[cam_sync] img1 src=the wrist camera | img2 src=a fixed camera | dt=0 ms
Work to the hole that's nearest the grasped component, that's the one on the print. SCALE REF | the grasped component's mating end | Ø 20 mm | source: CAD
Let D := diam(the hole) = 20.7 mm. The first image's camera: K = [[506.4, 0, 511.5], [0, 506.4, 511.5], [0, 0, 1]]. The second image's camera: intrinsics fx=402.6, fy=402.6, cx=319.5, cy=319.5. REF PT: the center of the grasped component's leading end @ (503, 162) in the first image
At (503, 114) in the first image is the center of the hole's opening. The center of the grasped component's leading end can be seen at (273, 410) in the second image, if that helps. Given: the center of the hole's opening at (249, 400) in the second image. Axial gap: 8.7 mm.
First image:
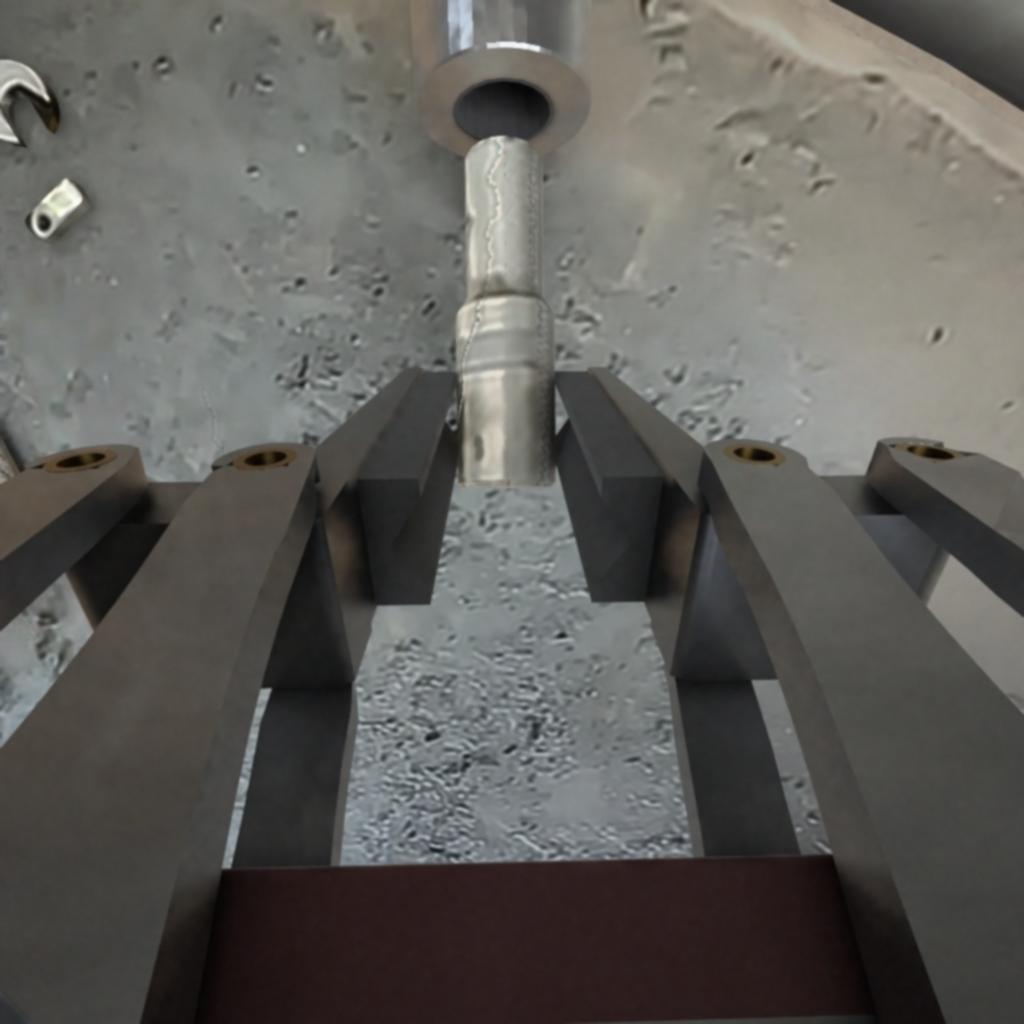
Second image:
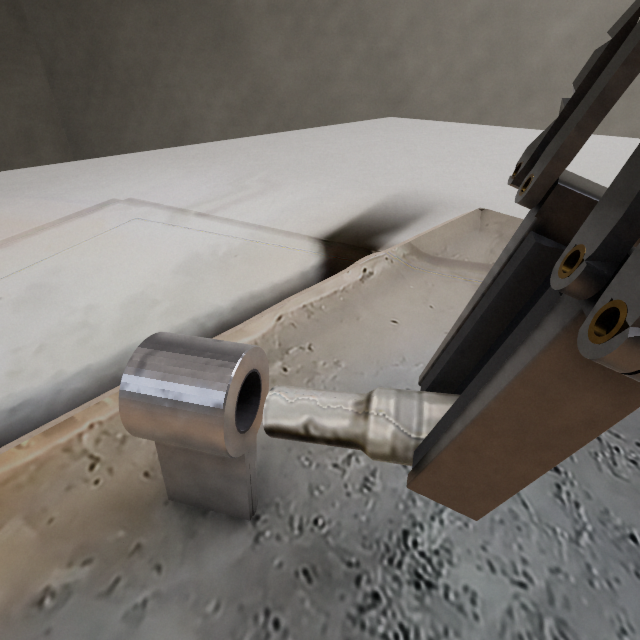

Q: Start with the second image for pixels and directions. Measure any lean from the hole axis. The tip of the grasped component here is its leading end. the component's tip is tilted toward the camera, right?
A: no
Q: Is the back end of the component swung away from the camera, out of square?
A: No
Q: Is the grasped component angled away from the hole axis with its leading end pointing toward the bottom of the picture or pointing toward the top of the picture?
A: Down
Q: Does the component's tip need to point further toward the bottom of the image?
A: No
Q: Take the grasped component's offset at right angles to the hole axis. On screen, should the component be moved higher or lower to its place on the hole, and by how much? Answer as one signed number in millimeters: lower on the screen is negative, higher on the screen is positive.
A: +1.8 mm
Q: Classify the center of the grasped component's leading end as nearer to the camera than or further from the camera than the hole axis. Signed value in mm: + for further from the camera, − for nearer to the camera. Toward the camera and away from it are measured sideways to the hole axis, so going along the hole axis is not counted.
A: 1.5
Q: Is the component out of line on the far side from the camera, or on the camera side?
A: On the far side from the camera, 1.5 mm.
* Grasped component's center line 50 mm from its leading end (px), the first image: (506, 379)
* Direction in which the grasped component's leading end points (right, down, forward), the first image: [-0.01, -1.00, -0.02]
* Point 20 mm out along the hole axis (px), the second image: (304, 410)
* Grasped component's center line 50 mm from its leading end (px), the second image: (421, 428)
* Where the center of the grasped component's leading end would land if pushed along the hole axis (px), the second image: (249, 406)
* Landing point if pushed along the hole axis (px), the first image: (502, 121)
